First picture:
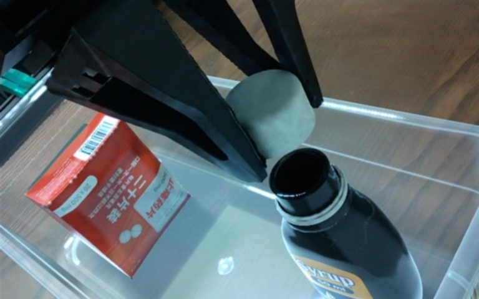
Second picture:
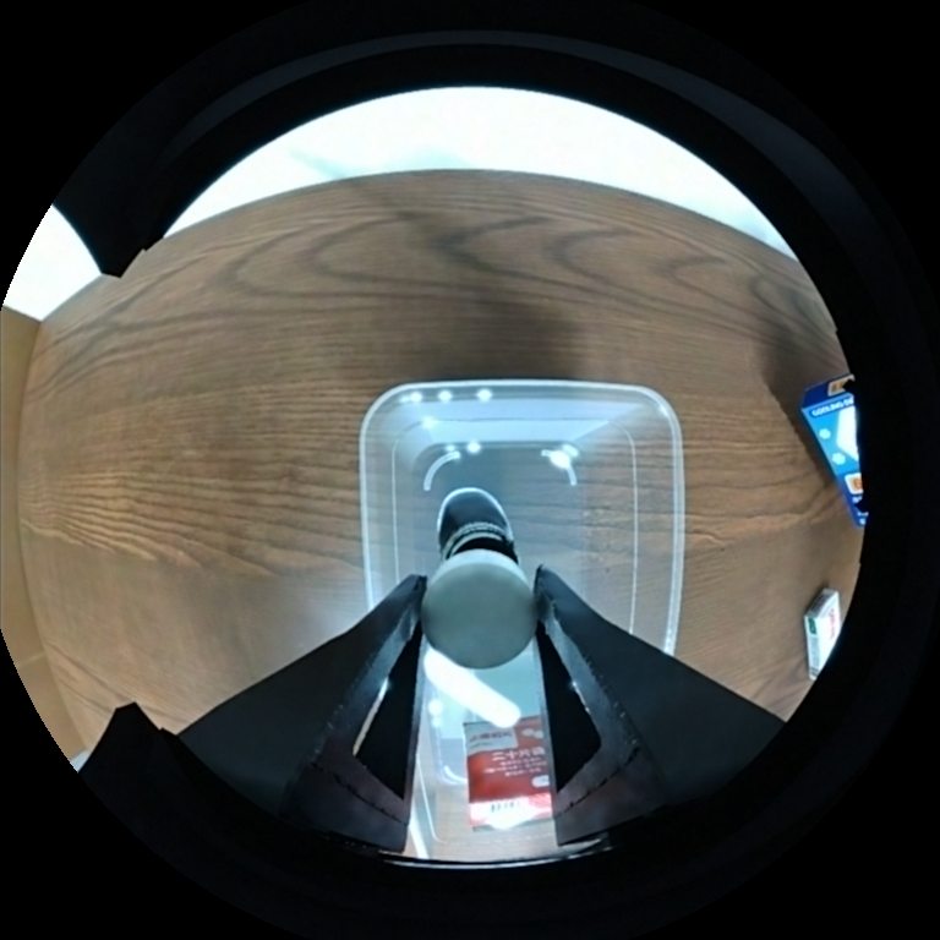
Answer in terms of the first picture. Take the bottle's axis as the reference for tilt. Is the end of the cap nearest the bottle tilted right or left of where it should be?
left
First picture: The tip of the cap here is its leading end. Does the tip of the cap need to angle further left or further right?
Further right
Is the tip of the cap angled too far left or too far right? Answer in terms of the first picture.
Too far left
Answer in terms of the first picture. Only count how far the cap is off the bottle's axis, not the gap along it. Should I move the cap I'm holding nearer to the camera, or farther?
I should move it nearer.
